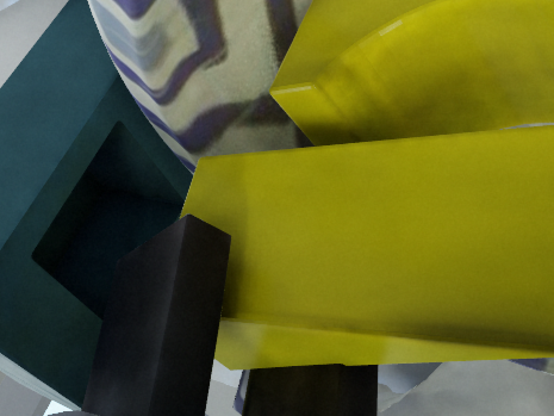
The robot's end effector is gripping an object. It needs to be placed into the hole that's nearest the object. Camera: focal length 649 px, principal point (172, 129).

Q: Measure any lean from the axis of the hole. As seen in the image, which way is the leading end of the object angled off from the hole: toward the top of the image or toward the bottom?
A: bottom
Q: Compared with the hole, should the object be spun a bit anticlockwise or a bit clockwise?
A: clockwise
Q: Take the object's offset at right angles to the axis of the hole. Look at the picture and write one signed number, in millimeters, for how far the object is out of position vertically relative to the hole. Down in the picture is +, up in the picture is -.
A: +2.7 mm
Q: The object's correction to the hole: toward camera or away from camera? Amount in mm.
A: Toward camera, 2.5 mm.
